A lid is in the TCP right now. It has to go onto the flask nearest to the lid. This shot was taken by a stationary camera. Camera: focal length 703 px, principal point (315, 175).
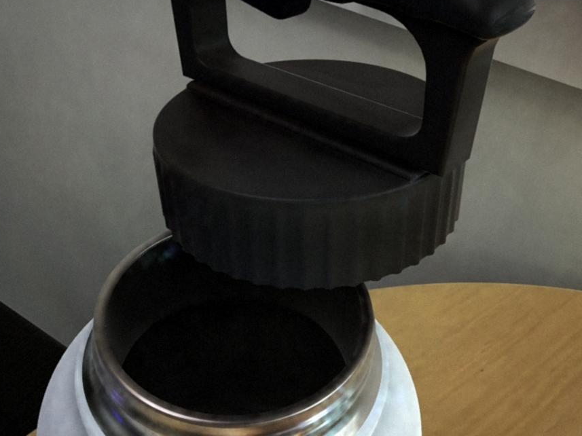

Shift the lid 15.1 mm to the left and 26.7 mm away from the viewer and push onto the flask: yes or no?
No. That move goes the wrong way. Tilt the lid's upper end 5° to the right and 6° toward the viewer, pivoting on its lower end. Move the lid 15.1 mm to the left and 26.7 mm toward the viewer. Then push it straight on.

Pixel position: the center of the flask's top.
(236, 303)

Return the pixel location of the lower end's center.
(311, 195)

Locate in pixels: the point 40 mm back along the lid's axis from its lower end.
(309, 30)

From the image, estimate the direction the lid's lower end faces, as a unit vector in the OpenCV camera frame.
[0.01, 0.86, 0.52]

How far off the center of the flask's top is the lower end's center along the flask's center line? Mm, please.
9.0 mm

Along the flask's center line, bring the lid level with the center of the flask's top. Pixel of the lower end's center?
(308, 224)
